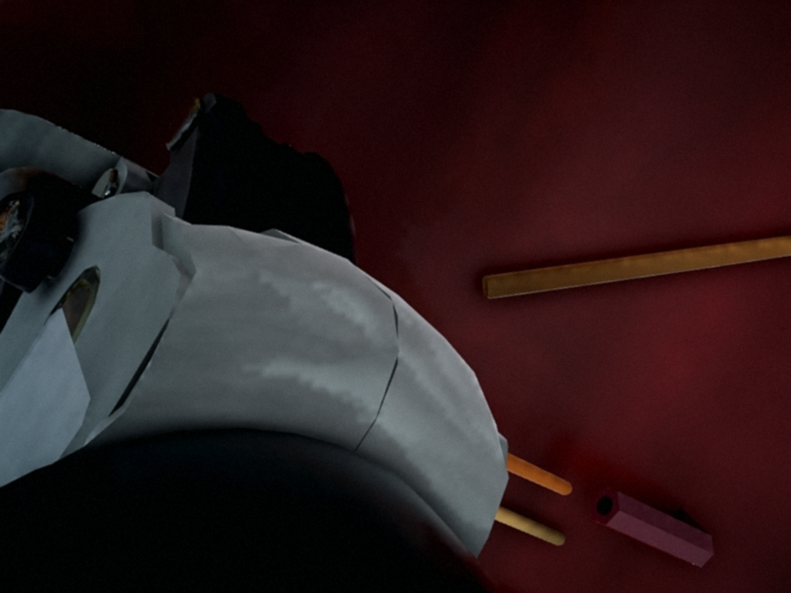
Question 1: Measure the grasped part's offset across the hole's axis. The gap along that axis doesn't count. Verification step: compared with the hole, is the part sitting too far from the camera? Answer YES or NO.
YES
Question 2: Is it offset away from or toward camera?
Away
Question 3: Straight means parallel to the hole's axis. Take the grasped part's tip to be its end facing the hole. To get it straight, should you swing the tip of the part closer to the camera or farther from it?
closer
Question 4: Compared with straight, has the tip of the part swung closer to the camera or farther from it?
farther
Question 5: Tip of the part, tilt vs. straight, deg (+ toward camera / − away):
-5°
